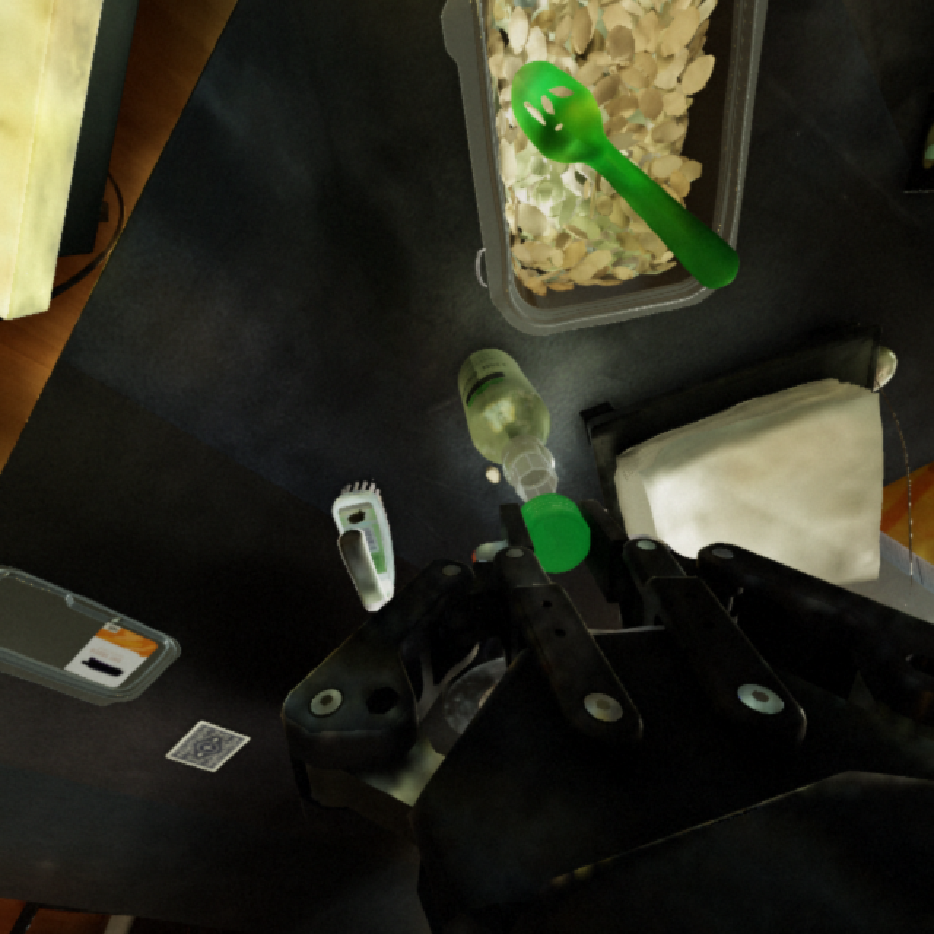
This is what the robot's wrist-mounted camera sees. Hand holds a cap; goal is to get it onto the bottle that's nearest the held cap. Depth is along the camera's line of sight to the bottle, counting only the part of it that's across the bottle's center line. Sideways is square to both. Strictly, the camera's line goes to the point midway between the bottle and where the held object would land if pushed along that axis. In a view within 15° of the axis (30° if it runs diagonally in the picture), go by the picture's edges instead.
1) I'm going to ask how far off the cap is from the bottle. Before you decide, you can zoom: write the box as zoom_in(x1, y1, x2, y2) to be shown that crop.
zoom_in(470, 400, 650, 580)
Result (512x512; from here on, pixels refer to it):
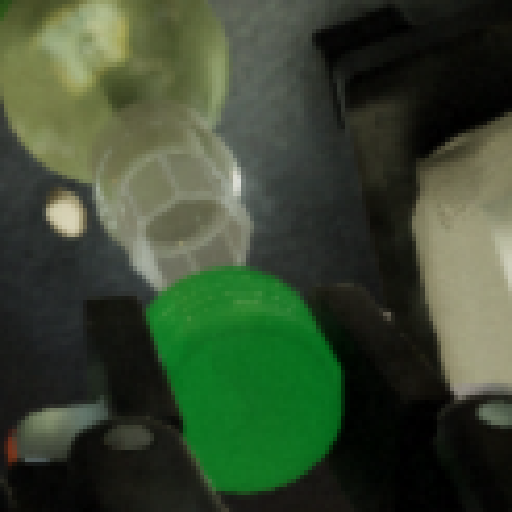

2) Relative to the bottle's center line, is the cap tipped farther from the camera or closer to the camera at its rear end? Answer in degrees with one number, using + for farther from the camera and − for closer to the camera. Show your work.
If it were straight, the cap would be seen about 40° from end-on
It's seen about 27° from end-on
Its rear end leans 40 - 27 = 13° closer to the camera, so its leading end points farther from the camera
=> -13

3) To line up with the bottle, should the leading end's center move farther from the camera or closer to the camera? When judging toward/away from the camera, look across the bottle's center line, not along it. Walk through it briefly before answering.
Leading end at (221, 347), bottle at (192, 244)
Gap along the axis ≈ 31.7 mm
Pushed straight on, it lands at (170, 229)
Its miss has a component of 22.2 px closer to the camera
Scale that way ≈ 5.19 px/mm
Offset = 22.2 / 5.19 = 4.3 mm
=> farther

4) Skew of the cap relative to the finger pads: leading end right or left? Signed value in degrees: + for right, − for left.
1

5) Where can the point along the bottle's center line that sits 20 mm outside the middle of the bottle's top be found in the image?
(224, 315)
